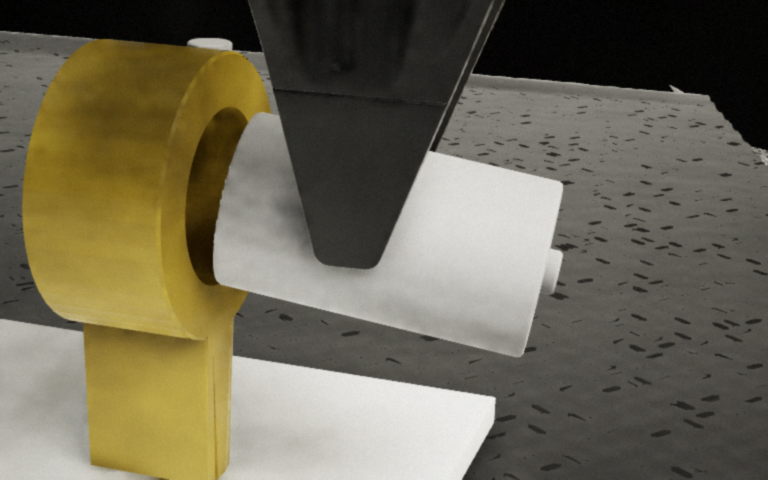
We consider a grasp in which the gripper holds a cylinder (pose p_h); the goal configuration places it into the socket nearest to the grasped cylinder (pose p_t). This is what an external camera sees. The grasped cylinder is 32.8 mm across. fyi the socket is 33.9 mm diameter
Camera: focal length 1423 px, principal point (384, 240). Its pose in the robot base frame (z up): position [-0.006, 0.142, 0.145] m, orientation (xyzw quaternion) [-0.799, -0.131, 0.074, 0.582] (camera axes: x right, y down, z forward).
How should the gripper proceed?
Tilt the cylinder's tail end 6.3° up in the image and 10.3° closer to the camera, pivoting on its leading end. Shift the cylinder 0.29 cm farther from the camera. Then guide it straight in.
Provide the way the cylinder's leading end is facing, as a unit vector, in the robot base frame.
[-0.98, -0.14, 0.16]
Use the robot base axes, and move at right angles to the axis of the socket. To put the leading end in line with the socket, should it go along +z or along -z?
-z
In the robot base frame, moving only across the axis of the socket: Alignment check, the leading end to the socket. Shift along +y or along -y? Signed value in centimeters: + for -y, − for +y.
-0.27
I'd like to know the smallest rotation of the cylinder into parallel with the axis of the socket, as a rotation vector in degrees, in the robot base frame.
[0, -9, -8]
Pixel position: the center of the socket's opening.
(222, 196)
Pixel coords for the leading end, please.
(236, 197)
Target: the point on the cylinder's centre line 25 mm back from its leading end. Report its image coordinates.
(366, 228)
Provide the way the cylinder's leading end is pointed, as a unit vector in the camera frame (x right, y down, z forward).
[-0.97, -0.23, 0.09]
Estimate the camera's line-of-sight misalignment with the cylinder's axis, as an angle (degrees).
78.6
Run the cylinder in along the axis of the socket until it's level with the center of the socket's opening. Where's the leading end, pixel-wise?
(217, 194)
